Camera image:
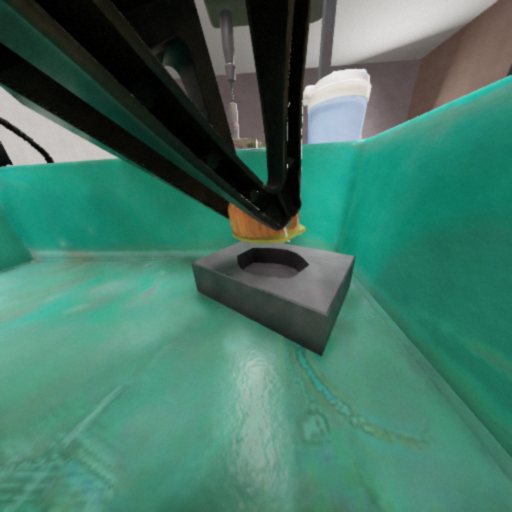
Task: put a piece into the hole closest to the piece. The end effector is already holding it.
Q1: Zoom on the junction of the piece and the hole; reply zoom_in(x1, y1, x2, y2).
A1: zoom_in(190, 220, 320, 350)
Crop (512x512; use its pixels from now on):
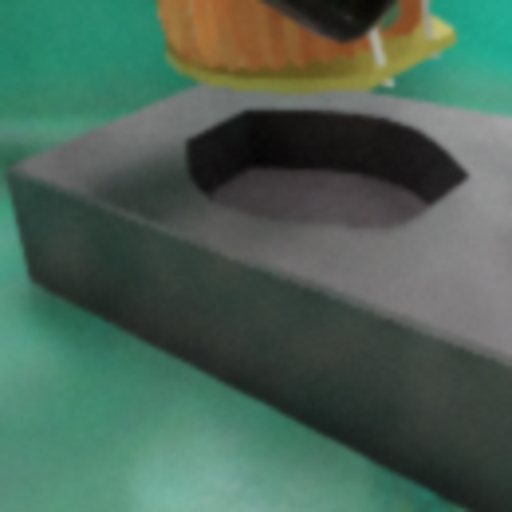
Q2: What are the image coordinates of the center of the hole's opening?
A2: (316, 157)
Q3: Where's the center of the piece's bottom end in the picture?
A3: (296, 48)
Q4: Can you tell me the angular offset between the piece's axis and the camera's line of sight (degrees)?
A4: 72
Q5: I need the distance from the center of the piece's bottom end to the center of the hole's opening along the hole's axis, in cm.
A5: 1.3
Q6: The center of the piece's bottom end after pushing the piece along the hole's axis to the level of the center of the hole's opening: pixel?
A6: (299, 149)
